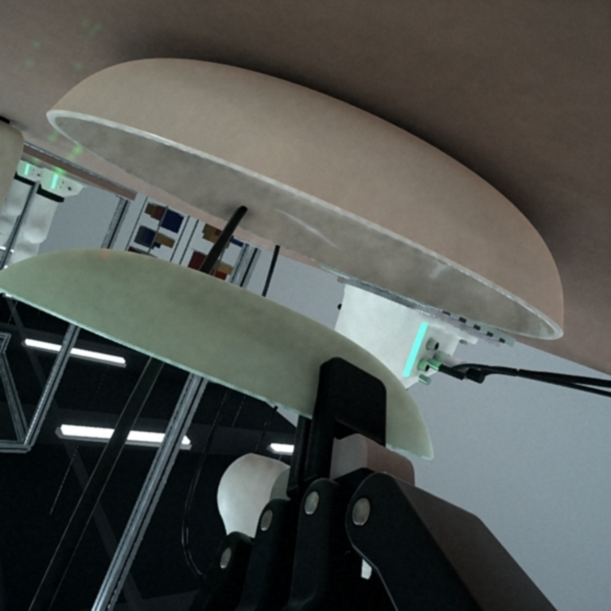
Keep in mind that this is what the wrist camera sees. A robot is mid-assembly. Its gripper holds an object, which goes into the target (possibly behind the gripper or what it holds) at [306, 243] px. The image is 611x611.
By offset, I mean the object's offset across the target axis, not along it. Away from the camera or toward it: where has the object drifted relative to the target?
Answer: Away from it
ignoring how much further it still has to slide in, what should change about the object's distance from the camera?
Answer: make it closer
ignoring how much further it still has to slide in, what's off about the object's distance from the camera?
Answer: it's too far
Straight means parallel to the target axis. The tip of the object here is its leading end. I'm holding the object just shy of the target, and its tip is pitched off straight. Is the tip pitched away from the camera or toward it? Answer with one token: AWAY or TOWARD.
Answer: AWAY
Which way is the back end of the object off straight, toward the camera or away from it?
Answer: Toward the camera, by 12°.
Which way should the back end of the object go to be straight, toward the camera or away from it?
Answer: Away from the camera, by 12°.
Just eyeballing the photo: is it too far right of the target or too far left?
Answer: It's too far left.
